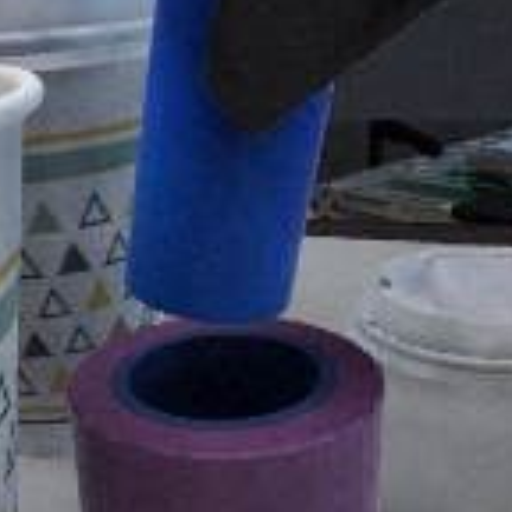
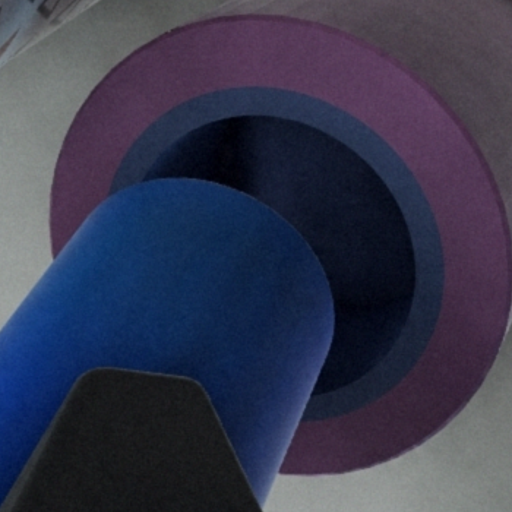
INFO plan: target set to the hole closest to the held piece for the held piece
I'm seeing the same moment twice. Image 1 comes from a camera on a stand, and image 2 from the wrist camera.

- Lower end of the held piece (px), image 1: (206, 289)
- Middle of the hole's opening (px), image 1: (222, 373)
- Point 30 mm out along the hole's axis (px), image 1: (217, 218)
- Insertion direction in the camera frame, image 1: [0.07, 0.92, 0.38]
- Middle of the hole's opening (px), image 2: (266, 261)
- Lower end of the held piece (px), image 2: (200, 298)
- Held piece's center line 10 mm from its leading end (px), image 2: (171, 349)
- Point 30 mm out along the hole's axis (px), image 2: (171, 362)
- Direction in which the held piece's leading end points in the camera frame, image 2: [0.27, -0.55, 0.79]
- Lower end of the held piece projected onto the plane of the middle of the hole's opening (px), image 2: (252, 246)
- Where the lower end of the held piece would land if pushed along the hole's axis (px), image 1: (210, 375)

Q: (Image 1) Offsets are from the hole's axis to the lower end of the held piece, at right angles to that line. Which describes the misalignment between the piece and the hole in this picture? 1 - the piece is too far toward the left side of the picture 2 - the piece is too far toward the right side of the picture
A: 1

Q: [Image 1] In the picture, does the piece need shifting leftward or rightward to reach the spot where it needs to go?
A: It needs shifting rightward.

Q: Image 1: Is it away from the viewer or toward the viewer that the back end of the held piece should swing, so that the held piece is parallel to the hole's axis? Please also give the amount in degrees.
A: 1.8 degrees away

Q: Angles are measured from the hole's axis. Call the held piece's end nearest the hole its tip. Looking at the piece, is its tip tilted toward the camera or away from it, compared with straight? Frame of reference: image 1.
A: away

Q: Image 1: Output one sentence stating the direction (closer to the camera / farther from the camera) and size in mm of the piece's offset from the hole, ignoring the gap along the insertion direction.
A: The piece is 0.8 mm closer to the camera.

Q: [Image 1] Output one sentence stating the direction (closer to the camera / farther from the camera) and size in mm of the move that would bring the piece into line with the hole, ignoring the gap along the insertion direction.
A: Move it 0.8 mm farther from the camera.

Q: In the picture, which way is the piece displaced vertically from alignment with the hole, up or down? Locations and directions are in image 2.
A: Up

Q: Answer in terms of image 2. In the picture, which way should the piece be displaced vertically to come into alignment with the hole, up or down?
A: Down
